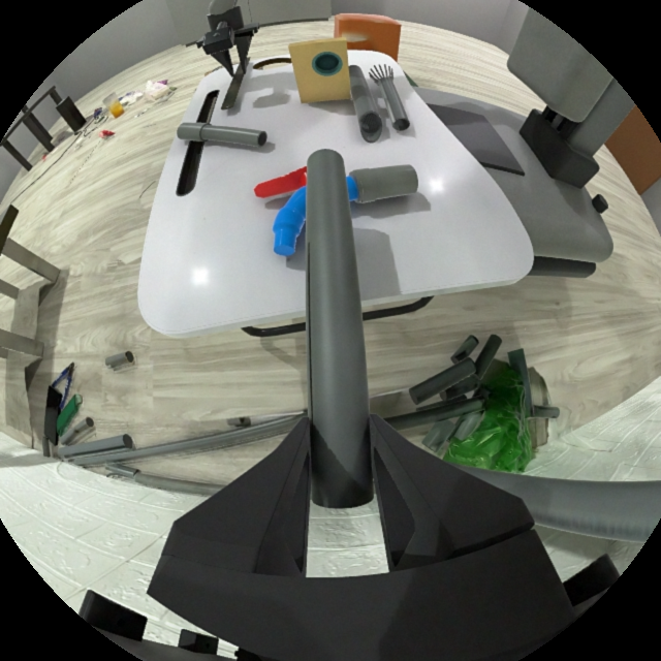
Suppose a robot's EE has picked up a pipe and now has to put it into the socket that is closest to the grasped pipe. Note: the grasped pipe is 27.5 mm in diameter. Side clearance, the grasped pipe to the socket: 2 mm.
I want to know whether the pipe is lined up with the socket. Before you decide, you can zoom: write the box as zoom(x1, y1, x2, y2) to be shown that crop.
zoom(150, 30, 470, 350)
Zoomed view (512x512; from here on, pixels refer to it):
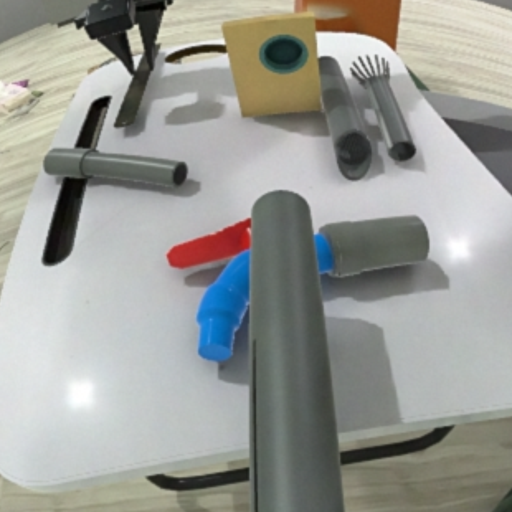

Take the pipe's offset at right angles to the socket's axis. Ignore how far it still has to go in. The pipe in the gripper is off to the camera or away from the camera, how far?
Away from the camera, 9.8 mm.

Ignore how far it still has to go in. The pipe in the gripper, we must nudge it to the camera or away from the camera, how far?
To the camera, 9.8 mm.

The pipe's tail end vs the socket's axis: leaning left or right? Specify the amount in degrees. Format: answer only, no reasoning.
right, 1.3°

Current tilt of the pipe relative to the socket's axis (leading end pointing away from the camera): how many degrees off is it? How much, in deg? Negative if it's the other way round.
5.0

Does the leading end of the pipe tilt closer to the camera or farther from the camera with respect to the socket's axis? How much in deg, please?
farther, 5.0°

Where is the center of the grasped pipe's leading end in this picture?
(280, 213)

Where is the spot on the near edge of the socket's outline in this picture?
(283, 38)

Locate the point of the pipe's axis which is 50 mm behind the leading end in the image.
(284, 284)

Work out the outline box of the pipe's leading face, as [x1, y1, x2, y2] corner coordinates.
[251, 189, 310, 235]

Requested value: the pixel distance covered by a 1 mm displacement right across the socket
1.3

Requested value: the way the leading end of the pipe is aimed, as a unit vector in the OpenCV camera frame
[-0.04, -0.95, 0.32]

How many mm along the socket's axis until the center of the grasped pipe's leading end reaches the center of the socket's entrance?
Hard to tell from this far: roughly 194 to 234 mm. A closer look would help.

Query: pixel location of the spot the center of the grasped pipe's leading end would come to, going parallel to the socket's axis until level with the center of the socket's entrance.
(278, 64)
